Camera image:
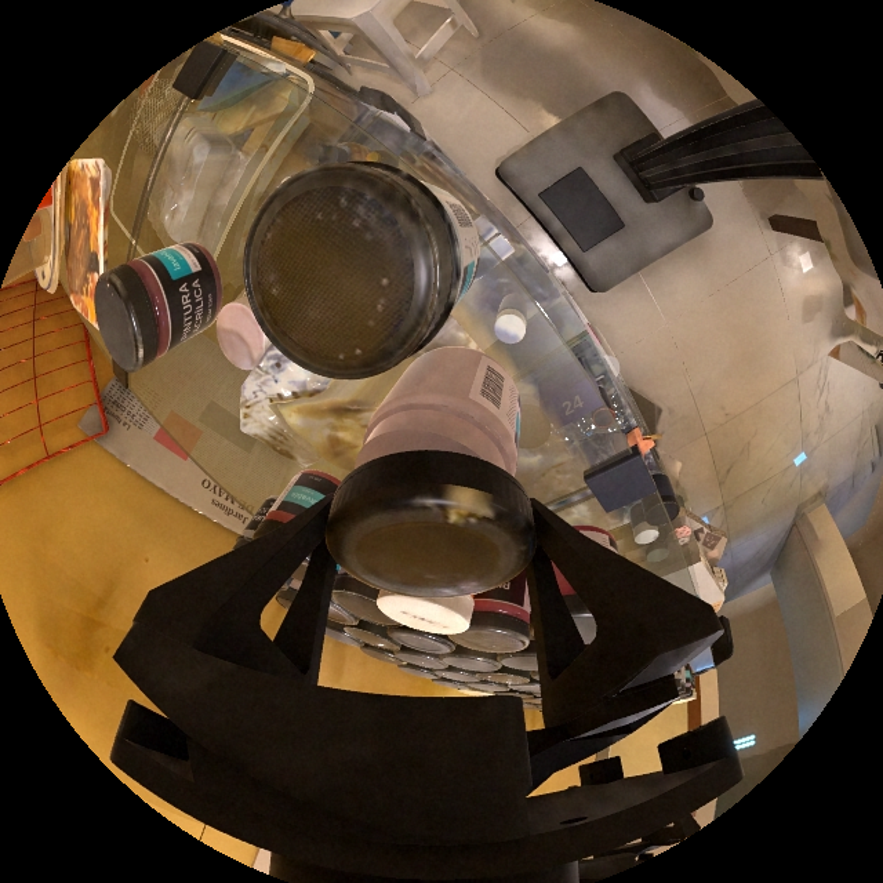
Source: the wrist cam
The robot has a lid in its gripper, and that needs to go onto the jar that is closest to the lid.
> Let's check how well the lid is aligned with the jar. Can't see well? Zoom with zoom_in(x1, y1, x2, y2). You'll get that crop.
zoom_in(260, 250, 600, 590)
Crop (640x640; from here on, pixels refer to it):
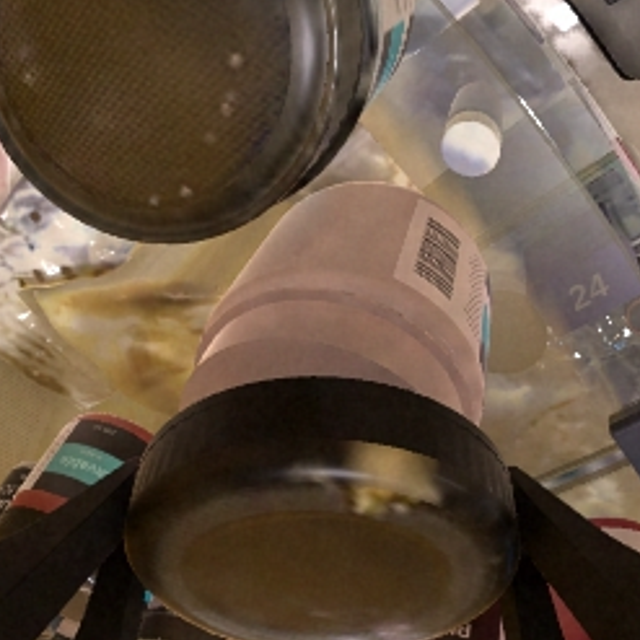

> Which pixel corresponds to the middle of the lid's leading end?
[323, 515]

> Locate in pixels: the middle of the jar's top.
[312, 455]

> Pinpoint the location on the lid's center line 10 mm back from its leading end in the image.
[321, 562]

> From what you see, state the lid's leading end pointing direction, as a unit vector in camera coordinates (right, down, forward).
[0.01, -0.65, 0.76]

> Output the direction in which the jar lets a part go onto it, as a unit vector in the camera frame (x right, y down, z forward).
[0.23, -0.61, 0.76]

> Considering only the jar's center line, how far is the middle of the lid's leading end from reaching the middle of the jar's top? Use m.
0.0183 m

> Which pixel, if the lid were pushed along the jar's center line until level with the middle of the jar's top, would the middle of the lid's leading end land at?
[346, 445]

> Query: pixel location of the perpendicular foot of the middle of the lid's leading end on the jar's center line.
[286, 524]

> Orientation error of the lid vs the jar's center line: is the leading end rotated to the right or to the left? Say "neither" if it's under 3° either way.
left

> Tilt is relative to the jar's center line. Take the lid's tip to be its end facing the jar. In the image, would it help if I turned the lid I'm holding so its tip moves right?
Yes

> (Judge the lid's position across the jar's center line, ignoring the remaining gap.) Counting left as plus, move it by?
5.9 mm

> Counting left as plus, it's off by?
-5.9 mm

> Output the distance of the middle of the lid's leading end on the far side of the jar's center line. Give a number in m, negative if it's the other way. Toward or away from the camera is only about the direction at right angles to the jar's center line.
-0.0068

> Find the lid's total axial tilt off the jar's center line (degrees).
13°
